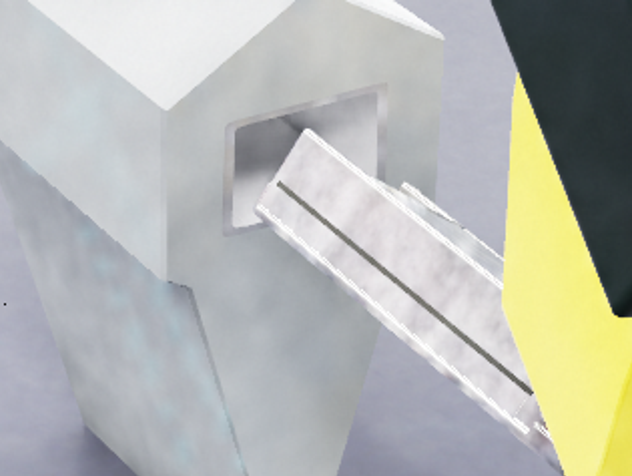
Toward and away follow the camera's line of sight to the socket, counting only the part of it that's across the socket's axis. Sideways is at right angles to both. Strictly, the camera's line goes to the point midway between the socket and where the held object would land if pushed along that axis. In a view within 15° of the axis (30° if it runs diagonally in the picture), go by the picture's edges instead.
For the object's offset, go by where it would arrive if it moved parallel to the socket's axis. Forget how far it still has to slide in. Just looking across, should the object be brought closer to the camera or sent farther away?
farther away
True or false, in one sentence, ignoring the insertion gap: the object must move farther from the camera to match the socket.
True, it must move farther from the camera.
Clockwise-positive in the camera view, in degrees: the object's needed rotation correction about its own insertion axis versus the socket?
-37°
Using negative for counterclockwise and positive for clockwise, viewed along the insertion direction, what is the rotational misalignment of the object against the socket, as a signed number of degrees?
+37°
